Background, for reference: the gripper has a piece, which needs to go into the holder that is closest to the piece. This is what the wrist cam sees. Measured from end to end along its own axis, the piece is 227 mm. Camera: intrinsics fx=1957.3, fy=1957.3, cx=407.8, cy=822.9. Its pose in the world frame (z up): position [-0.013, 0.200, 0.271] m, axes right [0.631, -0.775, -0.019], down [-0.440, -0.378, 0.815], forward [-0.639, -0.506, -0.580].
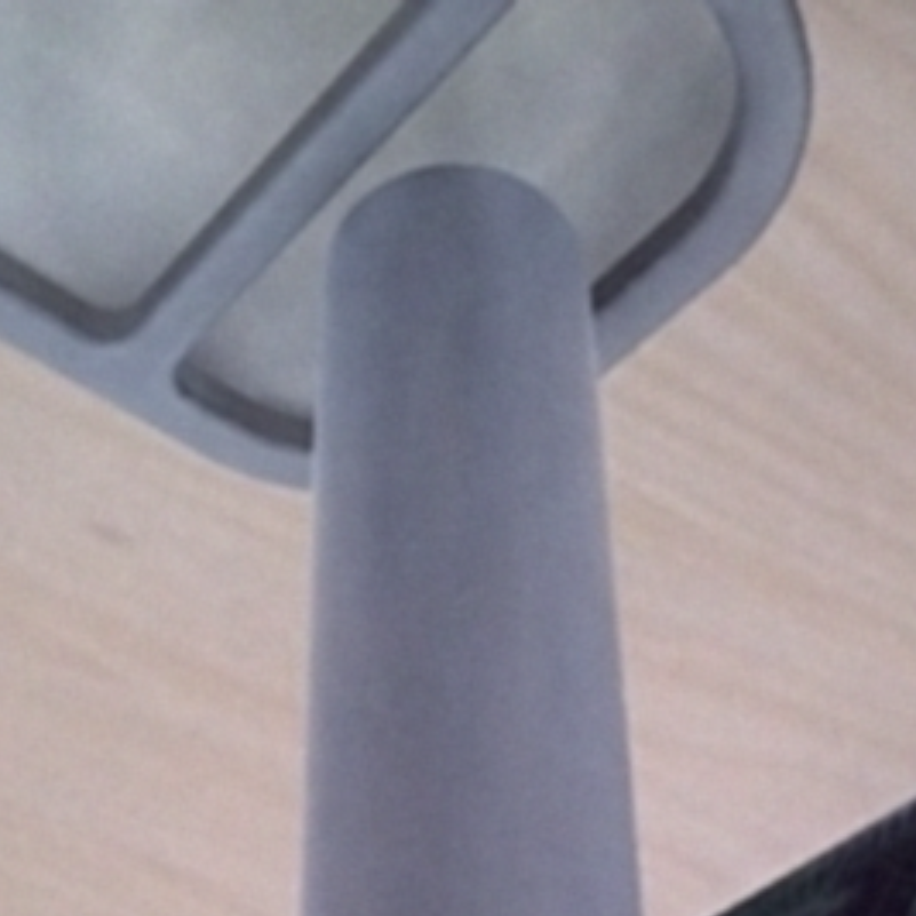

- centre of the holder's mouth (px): [472, 257]
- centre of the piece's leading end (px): [453, 267]
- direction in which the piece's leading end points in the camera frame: [0.00, -0.80, 0.59]
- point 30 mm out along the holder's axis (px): [472, 481]
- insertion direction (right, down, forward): [0.02, -0.81, 0.58]
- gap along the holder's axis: 3.9 mm
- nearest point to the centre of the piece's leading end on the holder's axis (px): [472, 284]
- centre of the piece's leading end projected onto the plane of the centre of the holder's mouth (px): [454, 241]
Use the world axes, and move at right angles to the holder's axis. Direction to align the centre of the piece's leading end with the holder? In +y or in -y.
-y
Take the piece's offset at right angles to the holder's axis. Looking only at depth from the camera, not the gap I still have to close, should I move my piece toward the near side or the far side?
Toward the far side.
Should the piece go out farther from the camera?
Yes
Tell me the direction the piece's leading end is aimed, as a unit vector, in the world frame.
[-0.03, 0.01, -1.00]
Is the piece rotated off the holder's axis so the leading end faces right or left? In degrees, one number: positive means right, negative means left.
-1
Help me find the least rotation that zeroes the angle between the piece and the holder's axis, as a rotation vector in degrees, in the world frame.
[0, -2, 0]
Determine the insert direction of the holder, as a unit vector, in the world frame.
[0.00, 0.00, -1.00]
